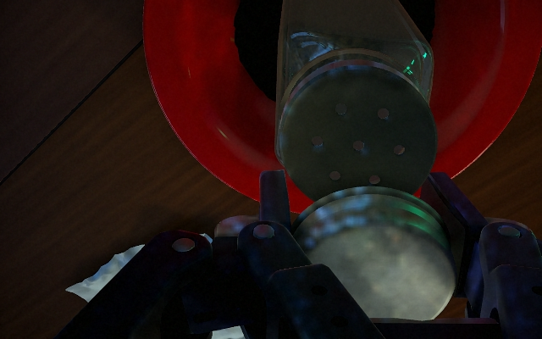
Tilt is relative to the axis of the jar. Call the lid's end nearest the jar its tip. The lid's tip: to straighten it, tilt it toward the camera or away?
Away, by 9°.
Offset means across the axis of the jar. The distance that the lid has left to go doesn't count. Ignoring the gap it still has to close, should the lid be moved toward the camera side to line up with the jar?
Yes
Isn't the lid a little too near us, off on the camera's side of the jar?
No
